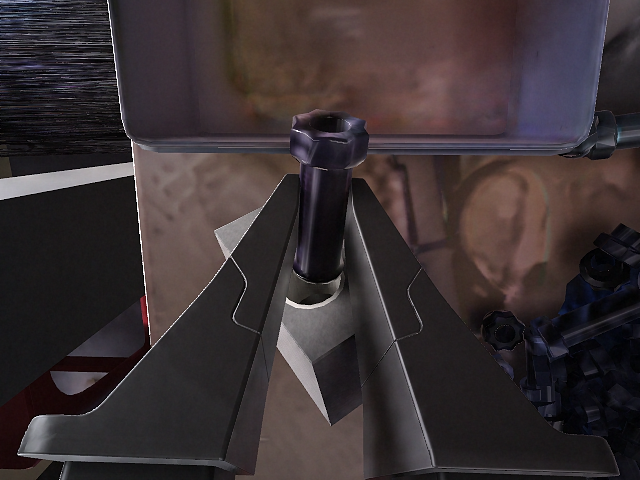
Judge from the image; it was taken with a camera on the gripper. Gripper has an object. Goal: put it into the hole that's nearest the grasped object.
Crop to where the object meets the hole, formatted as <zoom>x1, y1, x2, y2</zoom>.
<zoom>140, 60, 440, 360</zoom>
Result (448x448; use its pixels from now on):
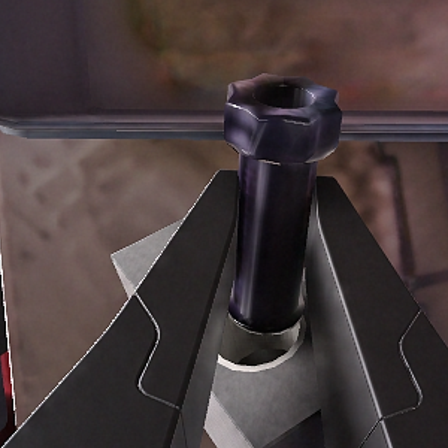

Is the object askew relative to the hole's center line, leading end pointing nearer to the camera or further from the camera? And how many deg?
4 degrees nearer

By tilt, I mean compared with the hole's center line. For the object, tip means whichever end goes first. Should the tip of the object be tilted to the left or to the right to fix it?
The tip should be tilted to the right.

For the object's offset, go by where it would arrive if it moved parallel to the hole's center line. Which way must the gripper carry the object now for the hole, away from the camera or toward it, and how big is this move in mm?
Toward the camera, 2.3 mm.

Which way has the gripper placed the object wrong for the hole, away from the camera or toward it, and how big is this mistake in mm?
Away from the camera, 2.3 mm.

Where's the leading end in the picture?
(265, 309)

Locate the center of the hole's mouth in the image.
(255, 330)

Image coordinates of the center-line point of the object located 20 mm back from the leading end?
(272, 228)

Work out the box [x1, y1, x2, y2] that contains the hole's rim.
[211, 297, 299, 366]

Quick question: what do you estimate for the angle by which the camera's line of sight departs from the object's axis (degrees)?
48

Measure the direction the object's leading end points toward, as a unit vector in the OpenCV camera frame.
[-0.07, 0.79, 0.62]

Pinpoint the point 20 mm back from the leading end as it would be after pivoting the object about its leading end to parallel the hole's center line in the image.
(248, 236)
